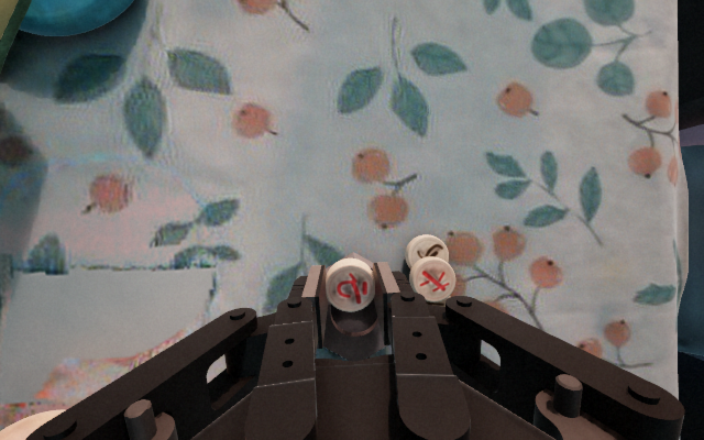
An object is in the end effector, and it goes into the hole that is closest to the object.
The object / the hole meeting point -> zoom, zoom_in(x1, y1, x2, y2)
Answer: zoom_in(250, 200, 440, 390)
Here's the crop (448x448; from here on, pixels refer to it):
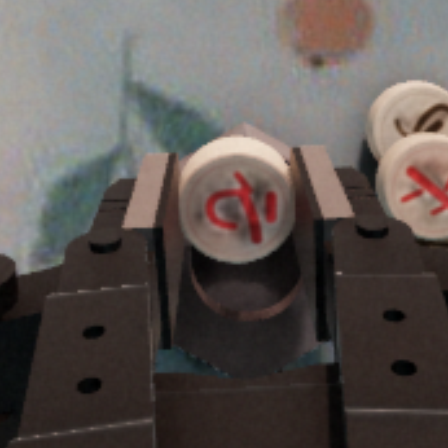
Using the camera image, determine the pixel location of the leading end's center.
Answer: (236, 189)
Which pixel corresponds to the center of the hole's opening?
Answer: (248, 262)
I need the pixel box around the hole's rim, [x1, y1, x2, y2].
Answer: [189, 203, 307, 321]
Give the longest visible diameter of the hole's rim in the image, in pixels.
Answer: 118
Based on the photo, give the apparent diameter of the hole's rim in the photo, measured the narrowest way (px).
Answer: 117
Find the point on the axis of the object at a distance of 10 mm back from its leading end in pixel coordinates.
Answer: (237, 209)
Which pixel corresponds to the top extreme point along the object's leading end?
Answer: (236, 134)
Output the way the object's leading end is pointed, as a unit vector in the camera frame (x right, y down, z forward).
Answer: [-0.02, -0.21, 0.98]
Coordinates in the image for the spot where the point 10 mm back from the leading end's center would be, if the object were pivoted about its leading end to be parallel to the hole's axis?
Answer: (236, 198)
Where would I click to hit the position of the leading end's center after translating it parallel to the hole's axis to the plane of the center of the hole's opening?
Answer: (236, 184)
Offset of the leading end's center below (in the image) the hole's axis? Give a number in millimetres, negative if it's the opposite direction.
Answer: -17.3
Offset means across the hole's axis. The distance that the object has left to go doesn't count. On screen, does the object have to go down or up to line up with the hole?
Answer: Down
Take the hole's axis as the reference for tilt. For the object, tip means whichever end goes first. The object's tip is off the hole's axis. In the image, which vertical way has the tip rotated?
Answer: Up
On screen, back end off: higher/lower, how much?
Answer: Lower, 12.2°
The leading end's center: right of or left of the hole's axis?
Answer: left
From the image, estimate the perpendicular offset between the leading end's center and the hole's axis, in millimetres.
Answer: 17.5
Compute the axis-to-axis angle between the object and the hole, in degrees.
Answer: 12.2
